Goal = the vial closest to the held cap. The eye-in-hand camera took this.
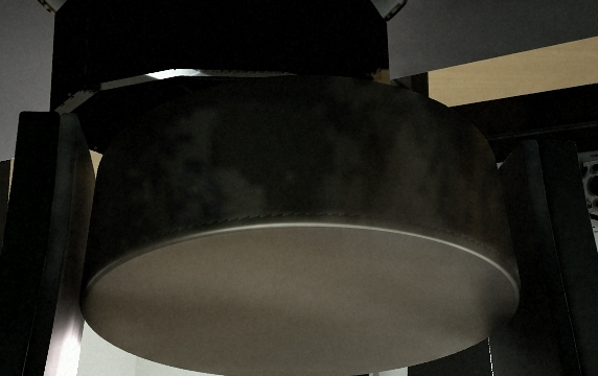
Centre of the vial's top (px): (223, 131)
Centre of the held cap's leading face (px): (296, 197)
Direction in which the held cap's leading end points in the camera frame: [-0.01, -0.87, 0.50]
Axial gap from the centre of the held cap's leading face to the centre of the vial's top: 0.010 m
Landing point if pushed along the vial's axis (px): (294, 125)
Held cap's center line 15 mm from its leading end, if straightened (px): (298, 306)
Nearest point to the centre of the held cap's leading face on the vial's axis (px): (223, 201)

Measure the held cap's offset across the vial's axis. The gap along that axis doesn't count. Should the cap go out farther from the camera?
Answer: Yes

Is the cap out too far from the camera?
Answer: No

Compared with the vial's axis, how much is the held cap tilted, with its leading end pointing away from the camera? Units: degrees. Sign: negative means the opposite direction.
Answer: 17

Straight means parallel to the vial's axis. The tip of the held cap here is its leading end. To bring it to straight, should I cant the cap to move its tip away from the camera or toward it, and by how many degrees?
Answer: Tip toward the camera, 17°

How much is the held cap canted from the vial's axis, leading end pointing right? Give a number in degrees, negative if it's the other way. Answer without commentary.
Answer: 1

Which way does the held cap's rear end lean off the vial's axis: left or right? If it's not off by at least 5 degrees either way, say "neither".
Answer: neither
